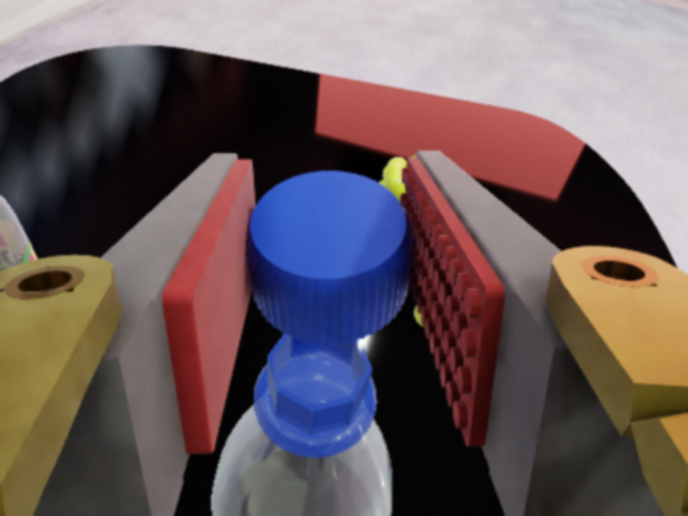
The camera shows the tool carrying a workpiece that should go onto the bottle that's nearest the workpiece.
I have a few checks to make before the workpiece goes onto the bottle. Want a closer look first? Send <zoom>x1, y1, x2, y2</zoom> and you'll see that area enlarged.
<zoom>180, 170, 500, 490</zoom>
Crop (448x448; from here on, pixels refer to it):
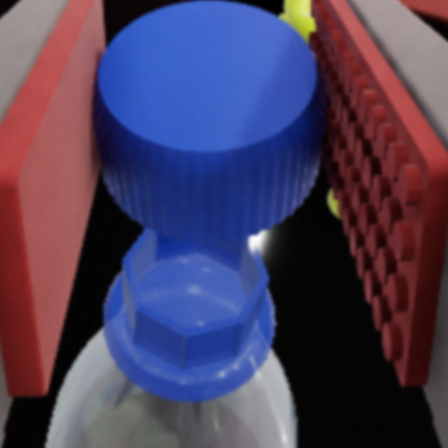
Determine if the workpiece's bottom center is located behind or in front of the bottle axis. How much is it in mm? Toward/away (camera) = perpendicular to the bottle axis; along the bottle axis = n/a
0 mm
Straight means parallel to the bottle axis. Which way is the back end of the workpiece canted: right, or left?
It's canted left.
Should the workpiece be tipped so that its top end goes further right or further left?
right
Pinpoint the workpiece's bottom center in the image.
(210, 152)
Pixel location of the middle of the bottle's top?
(196, 268)
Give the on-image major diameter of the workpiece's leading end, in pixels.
218 px
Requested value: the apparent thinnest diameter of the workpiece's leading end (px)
167 px
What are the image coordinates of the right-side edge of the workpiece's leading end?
(319, 158)
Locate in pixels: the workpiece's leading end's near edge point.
(198, 243)
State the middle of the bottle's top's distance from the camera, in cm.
13.3 cm
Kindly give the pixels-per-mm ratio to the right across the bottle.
5.9
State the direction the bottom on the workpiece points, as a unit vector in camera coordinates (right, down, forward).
[0.00, 0.68, 0.74]
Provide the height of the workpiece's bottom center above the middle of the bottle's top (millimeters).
31 mm
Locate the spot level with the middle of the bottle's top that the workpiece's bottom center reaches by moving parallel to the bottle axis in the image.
(195, 269)
